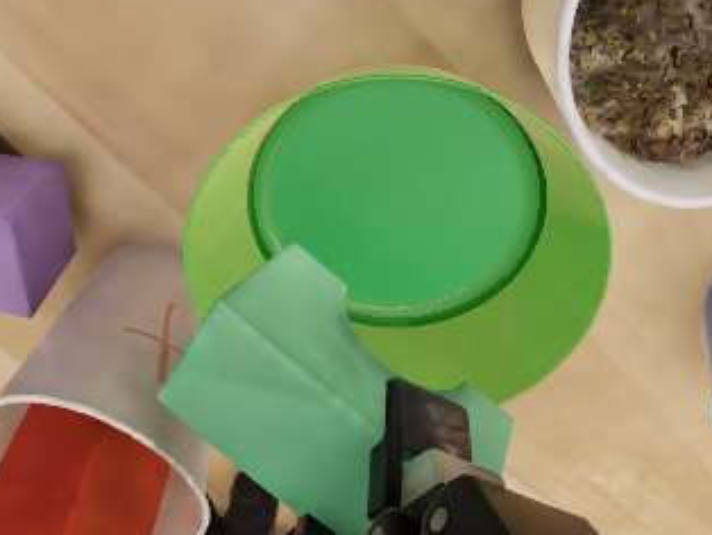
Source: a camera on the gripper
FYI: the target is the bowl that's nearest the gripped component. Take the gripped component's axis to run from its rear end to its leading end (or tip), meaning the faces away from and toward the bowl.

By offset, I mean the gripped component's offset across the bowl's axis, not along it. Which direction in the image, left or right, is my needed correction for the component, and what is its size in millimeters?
Right, 7 mm
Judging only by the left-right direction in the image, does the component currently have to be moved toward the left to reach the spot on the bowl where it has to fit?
No
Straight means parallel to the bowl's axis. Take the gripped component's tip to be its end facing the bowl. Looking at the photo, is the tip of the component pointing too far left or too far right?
It's pointing too far right.
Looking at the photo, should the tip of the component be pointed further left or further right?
It should be pointed further left.
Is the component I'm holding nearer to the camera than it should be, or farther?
It's farther than it should be.
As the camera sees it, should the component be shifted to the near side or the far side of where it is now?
the near side
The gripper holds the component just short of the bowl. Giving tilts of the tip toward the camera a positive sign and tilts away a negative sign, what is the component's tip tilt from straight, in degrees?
-13°
